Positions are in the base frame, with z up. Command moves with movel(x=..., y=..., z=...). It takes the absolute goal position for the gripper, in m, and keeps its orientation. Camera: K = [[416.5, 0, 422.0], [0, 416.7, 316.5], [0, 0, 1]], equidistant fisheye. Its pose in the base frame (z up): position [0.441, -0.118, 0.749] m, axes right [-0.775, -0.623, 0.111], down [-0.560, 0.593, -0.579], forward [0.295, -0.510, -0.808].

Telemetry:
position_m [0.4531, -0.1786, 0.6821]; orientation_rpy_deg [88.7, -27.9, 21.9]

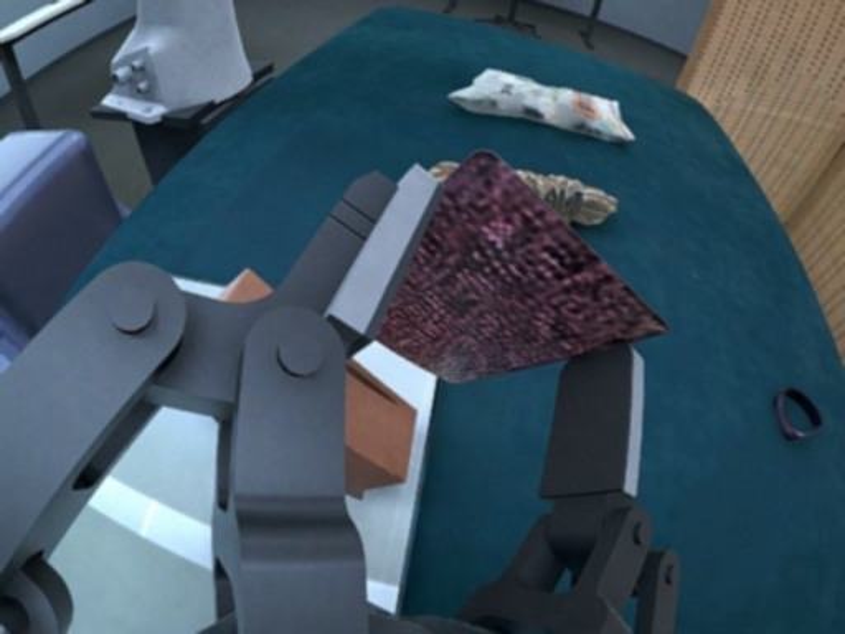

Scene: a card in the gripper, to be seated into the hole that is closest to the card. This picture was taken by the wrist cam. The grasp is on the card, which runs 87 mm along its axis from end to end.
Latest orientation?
[88.7, -27.9, 21.9]
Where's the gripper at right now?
[0.4531, -0.1786, 0.6821]
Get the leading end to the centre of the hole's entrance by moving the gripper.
movel(x=0.4641, y=-0.1678, z=0.6682)
